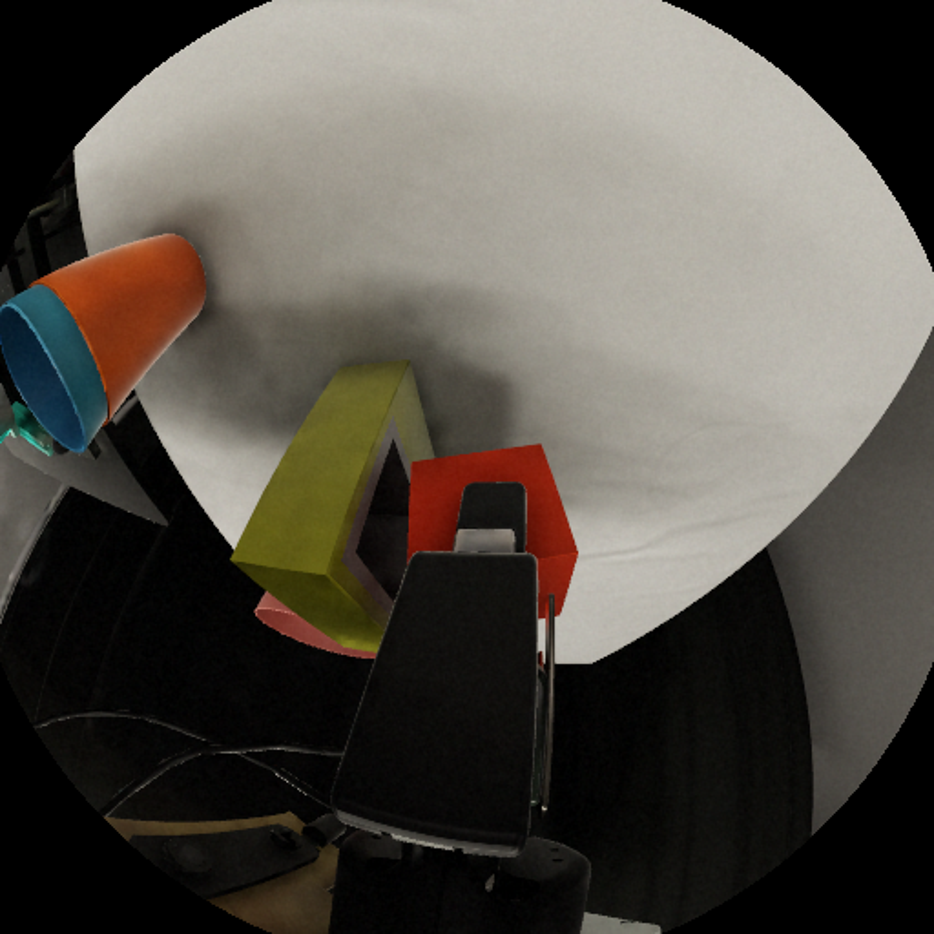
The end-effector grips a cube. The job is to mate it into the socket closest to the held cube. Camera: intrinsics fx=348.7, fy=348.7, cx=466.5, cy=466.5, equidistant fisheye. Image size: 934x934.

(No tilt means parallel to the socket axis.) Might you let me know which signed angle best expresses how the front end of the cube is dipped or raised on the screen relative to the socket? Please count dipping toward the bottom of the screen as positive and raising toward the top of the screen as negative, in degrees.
+8.2°

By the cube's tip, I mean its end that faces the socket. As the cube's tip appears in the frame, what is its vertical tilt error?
Tip tilted down

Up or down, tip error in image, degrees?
Down 8.2°

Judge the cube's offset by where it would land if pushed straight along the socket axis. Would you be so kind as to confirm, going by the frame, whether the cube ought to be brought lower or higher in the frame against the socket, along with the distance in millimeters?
Higher, 9 mm

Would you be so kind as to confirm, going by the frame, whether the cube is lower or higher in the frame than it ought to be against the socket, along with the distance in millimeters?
Lower, 9 mm

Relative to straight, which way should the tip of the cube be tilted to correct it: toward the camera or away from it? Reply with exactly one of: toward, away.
away

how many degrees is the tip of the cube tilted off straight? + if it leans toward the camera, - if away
+5.9°
